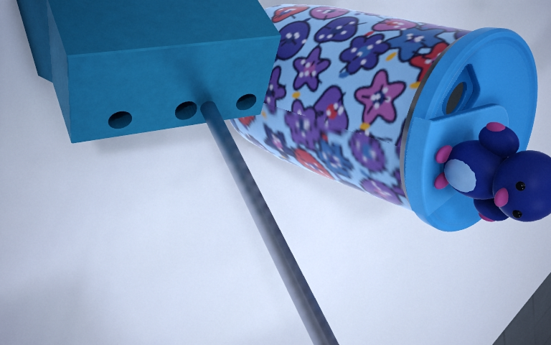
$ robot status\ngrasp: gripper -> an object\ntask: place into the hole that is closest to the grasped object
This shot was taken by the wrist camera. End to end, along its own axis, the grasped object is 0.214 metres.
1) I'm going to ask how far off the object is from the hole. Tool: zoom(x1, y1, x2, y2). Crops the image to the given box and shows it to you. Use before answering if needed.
zoom(160, 50, 260, 150)
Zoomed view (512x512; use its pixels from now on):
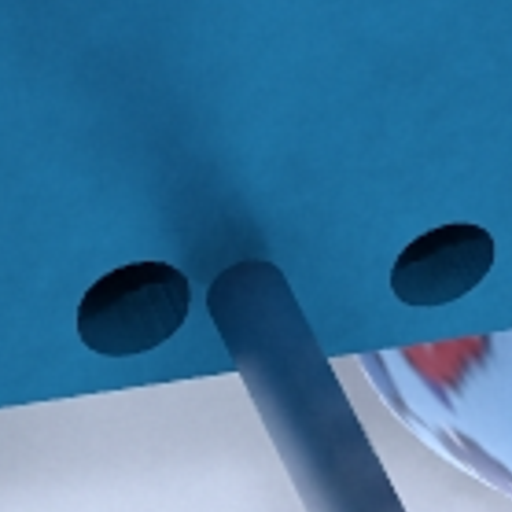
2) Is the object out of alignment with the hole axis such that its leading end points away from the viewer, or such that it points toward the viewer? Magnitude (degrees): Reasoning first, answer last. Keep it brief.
If it were straight, the object would be seen about 49° from end-on
It's seen about 40° from end-on
Its rear end leans 49 - 40 = 9° toward the viewer, so its leading end points away from the viewer
Answer: away, 9 degrees
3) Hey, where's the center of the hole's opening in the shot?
(134, 309)
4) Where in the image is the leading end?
(245, 292)
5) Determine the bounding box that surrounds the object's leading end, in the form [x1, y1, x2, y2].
[205, 257, 285, 326]
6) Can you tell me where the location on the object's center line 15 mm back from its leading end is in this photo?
(311, 417)
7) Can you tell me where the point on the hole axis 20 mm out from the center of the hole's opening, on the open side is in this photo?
(227, 507)
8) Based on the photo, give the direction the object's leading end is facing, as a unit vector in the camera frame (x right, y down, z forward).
[-0.38, -0.64, 0.67]
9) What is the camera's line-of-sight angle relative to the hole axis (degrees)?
48 degrees
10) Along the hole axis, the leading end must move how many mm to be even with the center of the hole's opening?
3.1 mm
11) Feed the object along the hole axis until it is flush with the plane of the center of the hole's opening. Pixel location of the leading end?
(231, 263)
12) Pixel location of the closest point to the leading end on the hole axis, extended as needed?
(147, 338)
